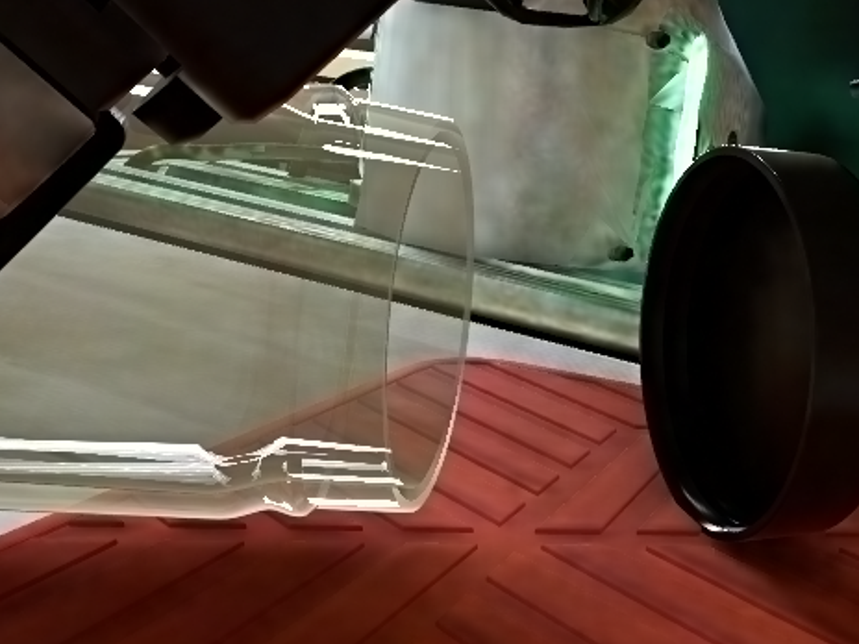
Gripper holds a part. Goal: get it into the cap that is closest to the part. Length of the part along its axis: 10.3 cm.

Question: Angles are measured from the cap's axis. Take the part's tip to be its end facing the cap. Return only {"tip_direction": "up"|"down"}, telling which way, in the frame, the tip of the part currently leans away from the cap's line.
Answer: {"tip_direction": "down"}
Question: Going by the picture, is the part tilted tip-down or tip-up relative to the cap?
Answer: tip-down
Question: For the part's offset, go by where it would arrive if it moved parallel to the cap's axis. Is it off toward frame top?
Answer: Yes
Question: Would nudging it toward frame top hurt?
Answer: Yes
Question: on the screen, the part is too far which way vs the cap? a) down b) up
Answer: b
